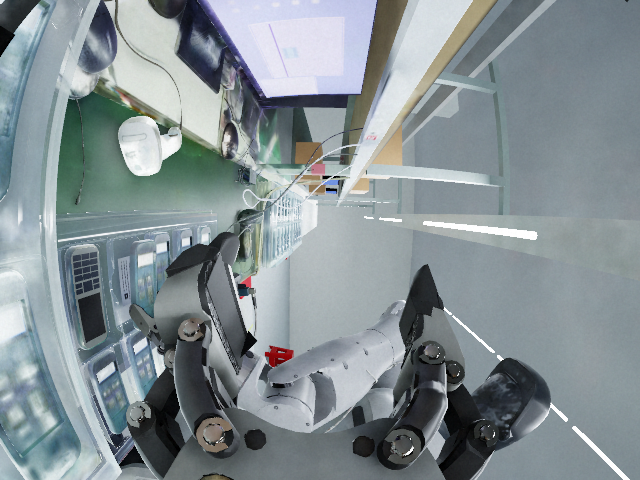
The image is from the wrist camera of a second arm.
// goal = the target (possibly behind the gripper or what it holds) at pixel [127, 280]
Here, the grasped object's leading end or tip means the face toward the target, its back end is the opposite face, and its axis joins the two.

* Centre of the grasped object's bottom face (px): (140, 284)
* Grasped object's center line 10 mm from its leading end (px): (145, 285)
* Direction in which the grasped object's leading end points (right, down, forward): [-0.99, -0.11, 0.04]
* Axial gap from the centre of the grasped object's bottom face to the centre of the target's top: 31.9 mm
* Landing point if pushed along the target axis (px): (125, 282)
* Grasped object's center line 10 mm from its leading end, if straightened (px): (145, 285)
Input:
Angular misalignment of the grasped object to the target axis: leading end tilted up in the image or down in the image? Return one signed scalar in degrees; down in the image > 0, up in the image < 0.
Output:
-4.4
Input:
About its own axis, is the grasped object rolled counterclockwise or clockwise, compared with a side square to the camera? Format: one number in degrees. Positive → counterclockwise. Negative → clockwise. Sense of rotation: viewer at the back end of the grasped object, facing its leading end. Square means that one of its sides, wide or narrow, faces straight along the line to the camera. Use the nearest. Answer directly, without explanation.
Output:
20.9
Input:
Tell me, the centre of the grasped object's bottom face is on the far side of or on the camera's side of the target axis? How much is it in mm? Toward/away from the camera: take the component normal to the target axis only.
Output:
Hard to tell from this view: probably between 8.0 mm to the camera's side and 3.0 mm to the far side. I'd look again from closer, or from another side.
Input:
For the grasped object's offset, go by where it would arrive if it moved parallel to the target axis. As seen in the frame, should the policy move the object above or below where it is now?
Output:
Above
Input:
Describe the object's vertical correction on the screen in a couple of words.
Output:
Move it up
